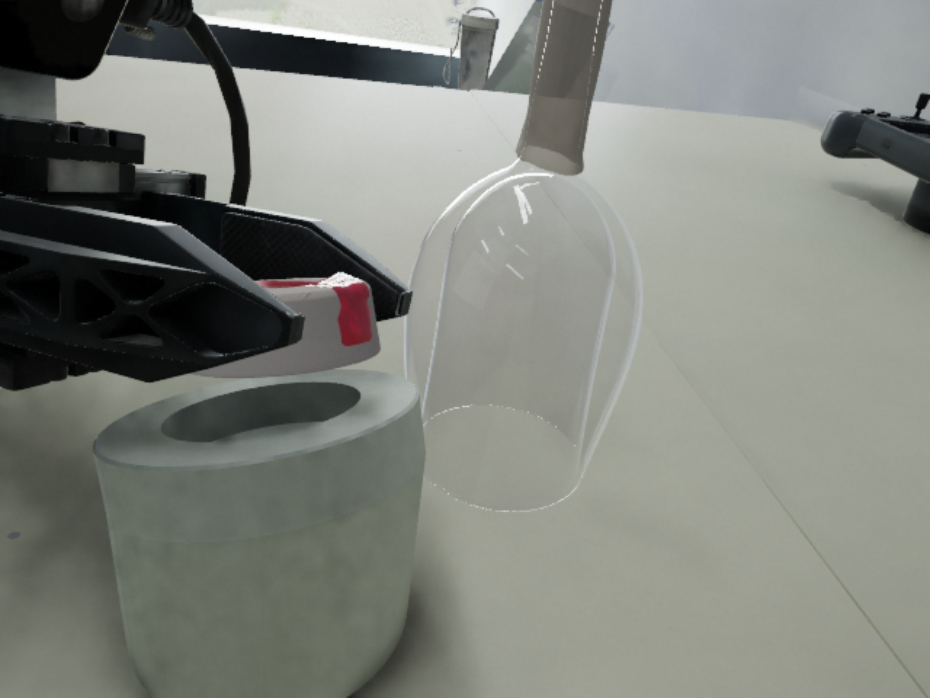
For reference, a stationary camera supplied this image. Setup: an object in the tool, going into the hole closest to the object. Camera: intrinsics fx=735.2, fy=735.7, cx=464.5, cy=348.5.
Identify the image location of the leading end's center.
(283, 356)

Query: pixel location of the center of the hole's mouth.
(263, 408)

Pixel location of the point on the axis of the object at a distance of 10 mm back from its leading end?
(279, 309)

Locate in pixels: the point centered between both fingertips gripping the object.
(352, 312)

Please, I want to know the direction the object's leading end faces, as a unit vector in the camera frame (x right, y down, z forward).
[0.04, 0.98, 0.18]

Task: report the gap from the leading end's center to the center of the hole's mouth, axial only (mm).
10.8

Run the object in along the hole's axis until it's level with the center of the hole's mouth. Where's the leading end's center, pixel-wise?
(291, 406)

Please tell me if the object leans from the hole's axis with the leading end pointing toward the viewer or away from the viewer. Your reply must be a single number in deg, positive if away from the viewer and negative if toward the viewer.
-1

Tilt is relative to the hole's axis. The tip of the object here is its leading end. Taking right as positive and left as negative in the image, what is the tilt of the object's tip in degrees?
-3°

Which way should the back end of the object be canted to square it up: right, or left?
It should be canted left.

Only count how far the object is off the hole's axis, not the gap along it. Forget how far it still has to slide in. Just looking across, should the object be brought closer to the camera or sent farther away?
farther away
